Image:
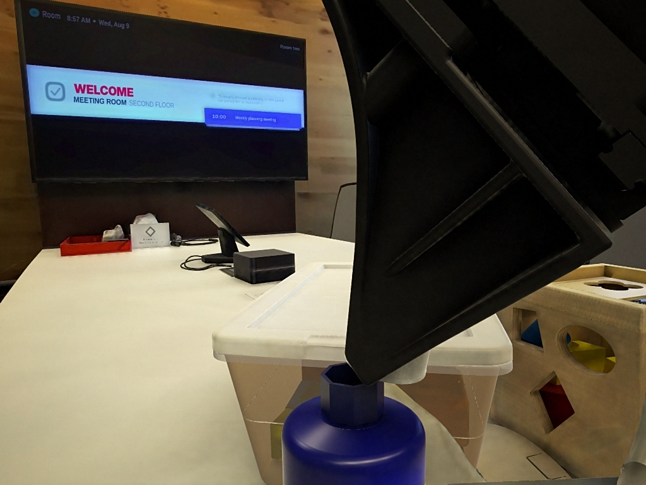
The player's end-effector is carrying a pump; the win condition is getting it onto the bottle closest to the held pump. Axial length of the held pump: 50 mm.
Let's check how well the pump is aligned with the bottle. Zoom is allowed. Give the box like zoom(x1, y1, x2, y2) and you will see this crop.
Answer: zoom(270, 210, 510, 450)
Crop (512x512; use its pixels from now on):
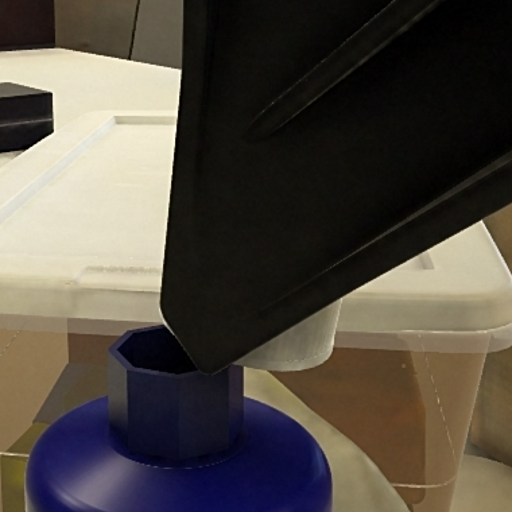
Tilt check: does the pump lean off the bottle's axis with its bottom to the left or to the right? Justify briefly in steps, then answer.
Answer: Bottom at (244, 326)
10 mm back along its center line: (256, 268)
If it were straight, that would be at (244, 265)
The difference has a component of 11.9 px to the right
At about 6.38 px/mm, that's 11.9 / 6.38 = 1.9 mm
Its top leans asin(1.9 / 10) = 11° that way, so its bottom points to the left
Answer: Left
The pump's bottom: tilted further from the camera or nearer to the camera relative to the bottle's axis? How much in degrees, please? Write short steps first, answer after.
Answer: Bottom at (244, 326)
10 mm back along its center line: (256, 268)
If it were straight, that would be at (244, 265)
The difference has a component of 1.1 px nearer to the camera
At about 2.06 px/mm, that's 1.1 / 2.06 = 0.5 mm
Its top leans asin(0.5 / 10) = 3° that way, so its bottom points further from the camera
Answer: 3° further
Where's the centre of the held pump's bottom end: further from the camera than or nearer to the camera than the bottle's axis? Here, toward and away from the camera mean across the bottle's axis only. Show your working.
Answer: Bottom at (244, 326), bottle at (175, 348)
Gap along the axis ≈ 5.0 mm
Pushed straight on, it lands at (245, 356)
Its miss has a component of 6.0 px nearer to the camera
Scale that way ≈ 2.54 px/mm
Offset = 6.0 / 2.54 = 2.4 mm
Answer: Nearer
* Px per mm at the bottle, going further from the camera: 2.5
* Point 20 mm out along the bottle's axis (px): (173, 230)
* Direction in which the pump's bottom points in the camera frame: [-0.16, 0.97, 0.18]
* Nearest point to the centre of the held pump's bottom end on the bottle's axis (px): (174, 319)
